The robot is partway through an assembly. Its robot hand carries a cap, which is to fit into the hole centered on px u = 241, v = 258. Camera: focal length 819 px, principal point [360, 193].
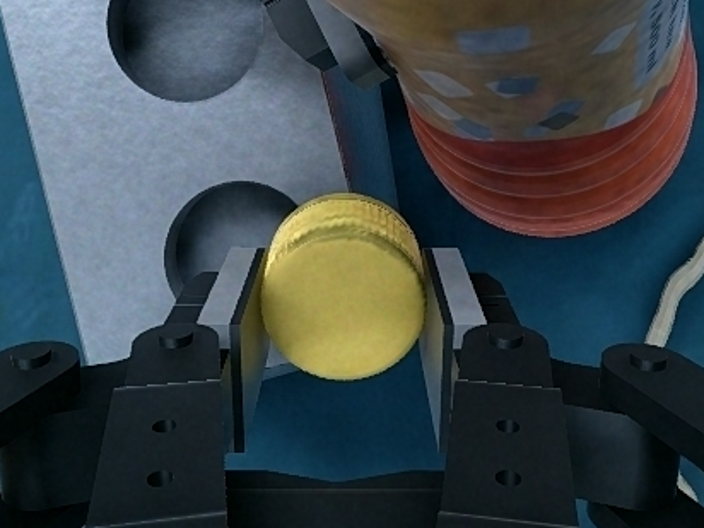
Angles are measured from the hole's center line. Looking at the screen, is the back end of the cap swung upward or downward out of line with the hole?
downward
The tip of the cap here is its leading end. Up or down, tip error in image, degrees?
Up 15°
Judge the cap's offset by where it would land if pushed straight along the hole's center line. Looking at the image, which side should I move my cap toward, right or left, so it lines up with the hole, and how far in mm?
Left, 22.2 mm
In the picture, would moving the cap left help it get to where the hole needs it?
Yes
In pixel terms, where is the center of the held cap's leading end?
[344, 266]
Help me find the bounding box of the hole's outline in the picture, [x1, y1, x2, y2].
[163, 180, 318, 335]
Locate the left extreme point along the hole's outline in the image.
[163, 258]
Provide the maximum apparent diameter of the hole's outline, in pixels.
155 px
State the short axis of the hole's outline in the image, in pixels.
154 px
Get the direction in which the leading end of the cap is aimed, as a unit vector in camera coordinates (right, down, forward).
[-0.01, -0.29, 0.96]
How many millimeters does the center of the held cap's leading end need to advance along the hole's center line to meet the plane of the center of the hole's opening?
Unclear when looking along the axis: roughly 6 to 25 mm. A look from the side would help.
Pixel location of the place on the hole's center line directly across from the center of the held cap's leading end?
[233, 264]
